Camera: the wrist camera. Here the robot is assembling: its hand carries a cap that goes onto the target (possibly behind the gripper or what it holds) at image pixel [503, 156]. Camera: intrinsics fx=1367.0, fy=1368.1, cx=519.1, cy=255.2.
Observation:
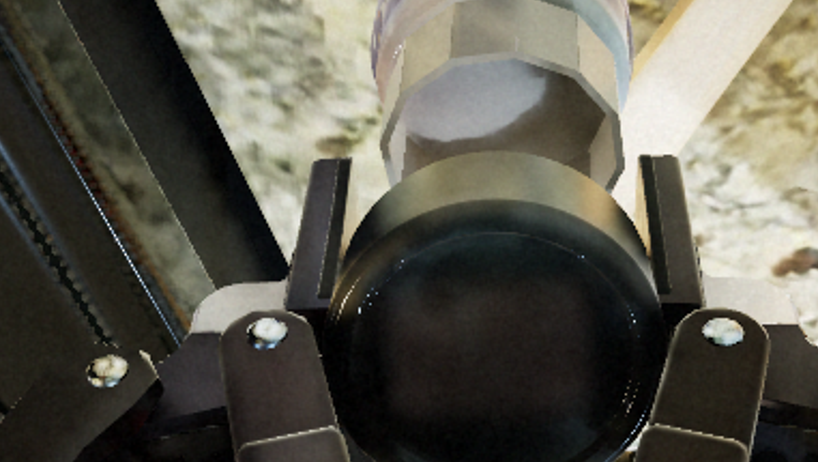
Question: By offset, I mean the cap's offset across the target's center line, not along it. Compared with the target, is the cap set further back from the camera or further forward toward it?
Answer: Further back

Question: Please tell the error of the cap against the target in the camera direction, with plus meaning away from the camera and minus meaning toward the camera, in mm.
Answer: +2.3 mm

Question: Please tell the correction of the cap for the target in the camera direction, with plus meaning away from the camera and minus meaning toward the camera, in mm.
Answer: -2.3 mm

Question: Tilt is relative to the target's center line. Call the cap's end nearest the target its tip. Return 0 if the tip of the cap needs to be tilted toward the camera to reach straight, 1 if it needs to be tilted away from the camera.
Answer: 0

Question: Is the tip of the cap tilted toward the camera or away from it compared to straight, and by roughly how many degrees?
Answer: Away from the camera, 16.8°
